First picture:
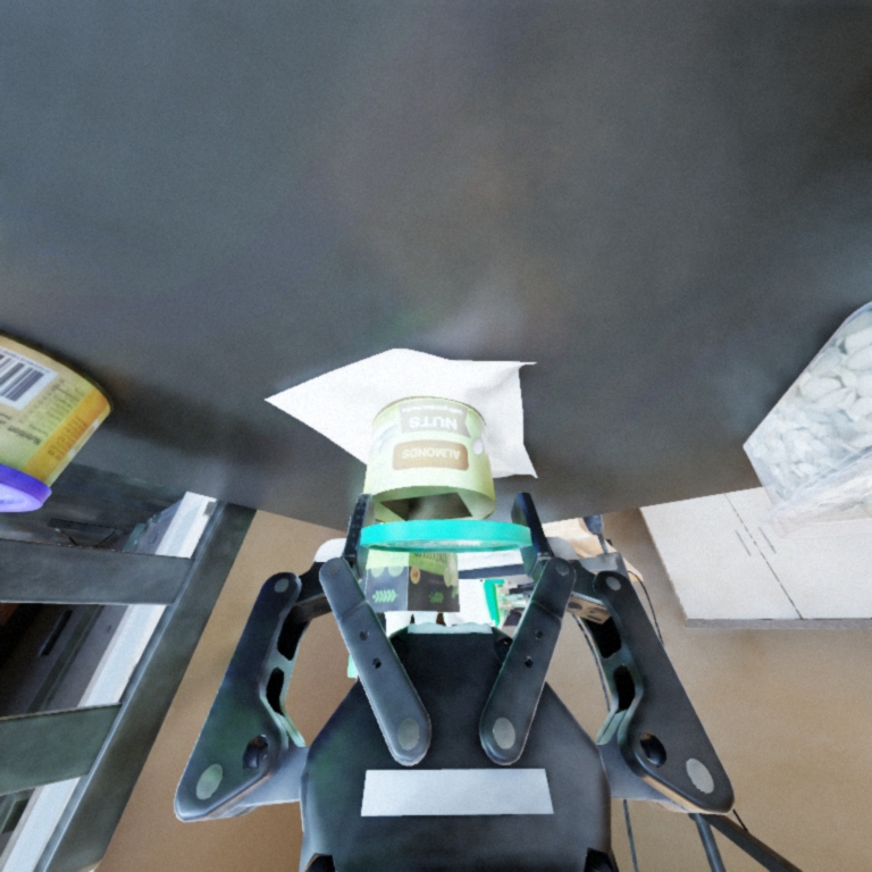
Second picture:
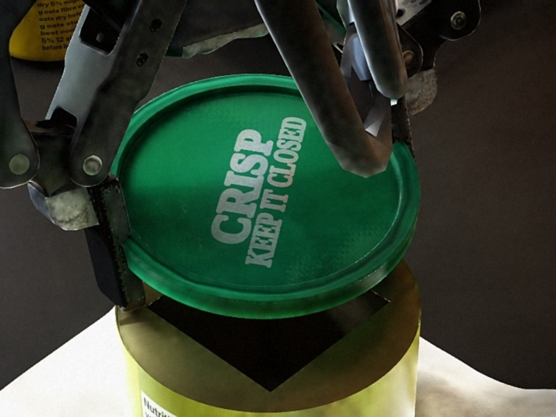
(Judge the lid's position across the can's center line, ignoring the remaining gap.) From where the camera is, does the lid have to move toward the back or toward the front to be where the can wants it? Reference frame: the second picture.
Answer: front
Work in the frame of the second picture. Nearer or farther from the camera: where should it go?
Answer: nearer
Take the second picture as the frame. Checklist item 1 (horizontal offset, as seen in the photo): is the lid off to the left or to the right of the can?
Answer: Left
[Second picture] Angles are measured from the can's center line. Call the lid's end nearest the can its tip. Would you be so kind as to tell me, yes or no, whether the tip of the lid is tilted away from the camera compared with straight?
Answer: Yes
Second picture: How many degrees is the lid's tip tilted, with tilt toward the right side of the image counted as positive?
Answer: -3°
